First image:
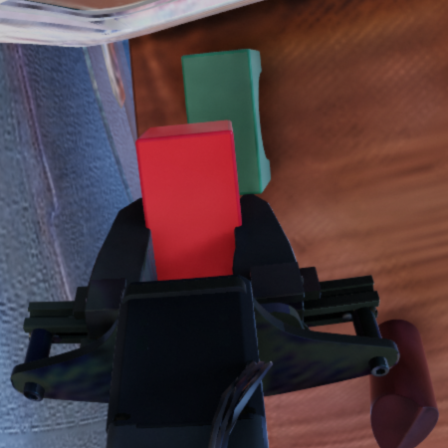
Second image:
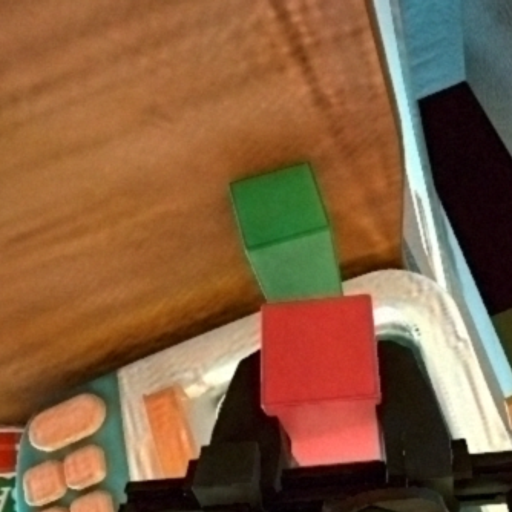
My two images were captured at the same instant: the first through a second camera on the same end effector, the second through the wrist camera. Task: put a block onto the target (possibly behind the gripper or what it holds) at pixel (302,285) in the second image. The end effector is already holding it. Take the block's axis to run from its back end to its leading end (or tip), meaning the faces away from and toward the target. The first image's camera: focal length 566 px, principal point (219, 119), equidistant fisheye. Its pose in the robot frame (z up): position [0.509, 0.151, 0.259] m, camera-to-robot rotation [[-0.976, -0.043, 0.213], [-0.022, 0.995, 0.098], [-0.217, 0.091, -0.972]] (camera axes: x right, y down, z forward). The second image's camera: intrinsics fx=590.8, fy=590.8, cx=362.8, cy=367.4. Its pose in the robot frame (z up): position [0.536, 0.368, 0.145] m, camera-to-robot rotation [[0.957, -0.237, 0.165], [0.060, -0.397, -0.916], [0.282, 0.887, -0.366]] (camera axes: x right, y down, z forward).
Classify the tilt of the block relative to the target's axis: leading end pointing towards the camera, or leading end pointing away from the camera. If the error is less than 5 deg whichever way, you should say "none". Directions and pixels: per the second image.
none
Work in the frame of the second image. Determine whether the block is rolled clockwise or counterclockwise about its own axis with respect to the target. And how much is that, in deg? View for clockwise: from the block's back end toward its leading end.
0 deg
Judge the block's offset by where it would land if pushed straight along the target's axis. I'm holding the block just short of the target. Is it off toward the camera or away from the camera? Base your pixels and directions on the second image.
It's off toward the camera.
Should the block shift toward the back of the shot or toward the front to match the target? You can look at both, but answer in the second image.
Toward the back
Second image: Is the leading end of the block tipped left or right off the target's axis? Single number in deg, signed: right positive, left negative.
12
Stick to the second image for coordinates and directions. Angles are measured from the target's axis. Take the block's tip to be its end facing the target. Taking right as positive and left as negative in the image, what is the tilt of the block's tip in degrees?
12°
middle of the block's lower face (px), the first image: (197, 206)
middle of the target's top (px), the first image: (221, 124)
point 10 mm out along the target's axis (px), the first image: (215, 127)
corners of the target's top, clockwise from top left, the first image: (179, 55), (250, 47), (263, 194), (193, 198)
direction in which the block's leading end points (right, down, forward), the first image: [0.00, -0.11, 0.99]
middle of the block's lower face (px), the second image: (328, 345)
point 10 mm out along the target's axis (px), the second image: (309, 307)
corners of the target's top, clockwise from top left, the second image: (243, 251), (332, 226), (347, 311), (279, 331)
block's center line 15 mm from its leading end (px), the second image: (330, 390)
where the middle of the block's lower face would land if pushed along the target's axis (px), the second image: (298, 245)
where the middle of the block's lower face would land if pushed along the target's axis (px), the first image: (220, 184)
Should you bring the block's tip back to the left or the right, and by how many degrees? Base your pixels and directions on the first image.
The right, 12°
